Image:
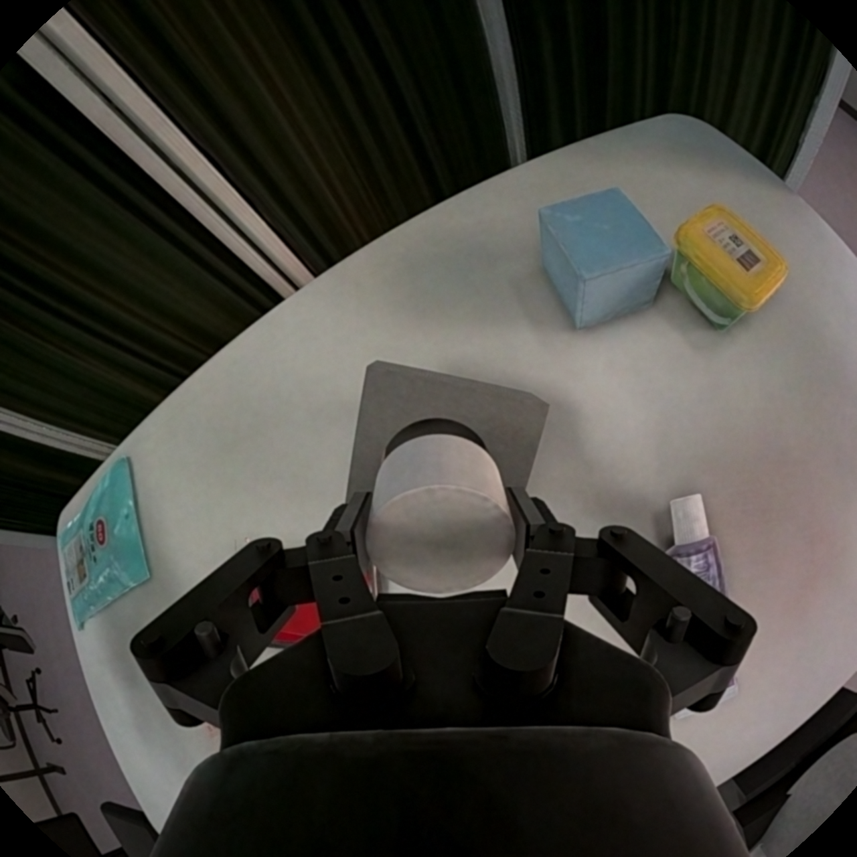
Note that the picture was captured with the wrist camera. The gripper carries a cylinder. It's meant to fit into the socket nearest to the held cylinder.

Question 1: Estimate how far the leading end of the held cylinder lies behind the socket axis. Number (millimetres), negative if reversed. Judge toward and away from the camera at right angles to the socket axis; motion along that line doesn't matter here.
-6.0
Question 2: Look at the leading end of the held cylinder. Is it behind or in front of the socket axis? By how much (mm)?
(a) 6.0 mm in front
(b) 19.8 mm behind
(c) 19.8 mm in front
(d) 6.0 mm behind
a
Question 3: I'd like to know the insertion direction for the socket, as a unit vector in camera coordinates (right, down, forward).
[0.00, -0.25, 0.97]
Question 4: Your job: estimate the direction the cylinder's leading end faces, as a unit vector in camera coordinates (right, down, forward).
[0.00, -0.45, 0.90]
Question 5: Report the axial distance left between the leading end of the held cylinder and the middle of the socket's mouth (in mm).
34.3 mm
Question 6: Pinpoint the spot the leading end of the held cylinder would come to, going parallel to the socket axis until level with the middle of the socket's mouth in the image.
[436, 461]
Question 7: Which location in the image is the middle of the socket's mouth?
[436, 472]
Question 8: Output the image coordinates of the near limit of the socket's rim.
[432, 418]
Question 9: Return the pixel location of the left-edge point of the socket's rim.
[380, 475]
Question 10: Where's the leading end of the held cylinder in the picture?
[438, 488]
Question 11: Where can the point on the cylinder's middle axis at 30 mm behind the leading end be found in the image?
[440, 534]
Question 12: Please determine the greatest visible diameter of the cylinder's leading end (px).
124 px
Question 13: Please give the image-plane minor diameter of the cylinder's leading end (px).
100 px
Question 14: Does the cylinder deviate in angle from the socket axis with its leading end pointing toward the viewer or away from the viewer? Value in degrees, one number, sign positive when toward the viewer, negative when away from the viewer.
11.9
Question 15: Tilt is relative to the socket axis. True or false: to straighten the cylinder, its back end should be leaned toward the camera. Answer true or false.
true
